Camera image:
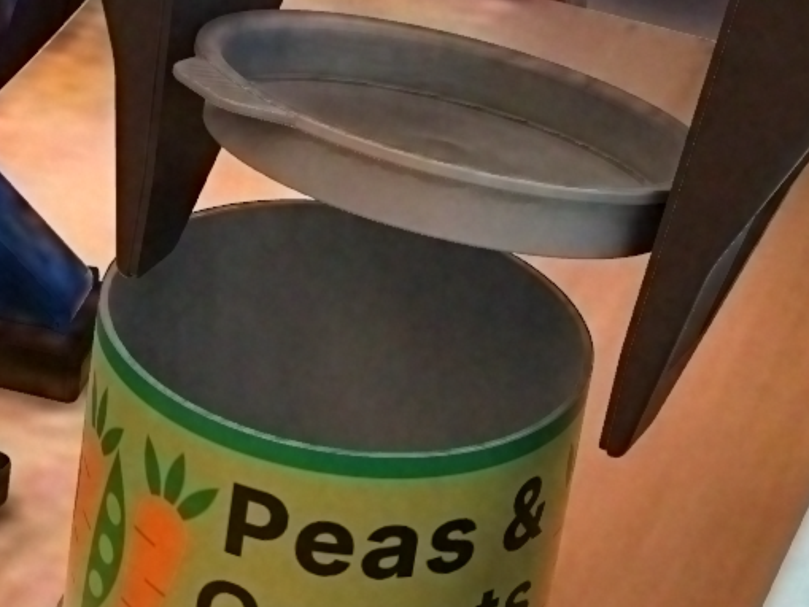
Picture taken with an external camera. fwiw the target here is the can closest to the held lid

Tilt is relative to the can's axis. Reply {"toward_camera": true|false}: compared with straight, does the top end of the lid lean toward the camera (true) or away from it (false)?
{"toward_camera": false}

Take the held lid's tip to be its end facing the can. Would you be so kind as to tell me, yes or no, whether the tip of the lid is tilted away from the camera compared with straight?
No

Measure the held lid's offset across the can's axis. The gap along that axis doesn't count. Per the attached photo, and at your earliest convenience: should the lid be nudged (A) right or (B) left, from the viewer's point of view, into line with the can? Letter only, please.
B

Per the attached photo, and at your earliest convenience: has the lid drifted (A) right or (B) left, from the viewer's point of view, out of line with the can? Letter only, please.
A

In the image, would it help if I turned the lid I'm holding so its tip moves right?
Yes

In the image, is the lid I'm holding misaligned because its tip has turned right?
No

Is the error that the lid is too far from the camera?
No
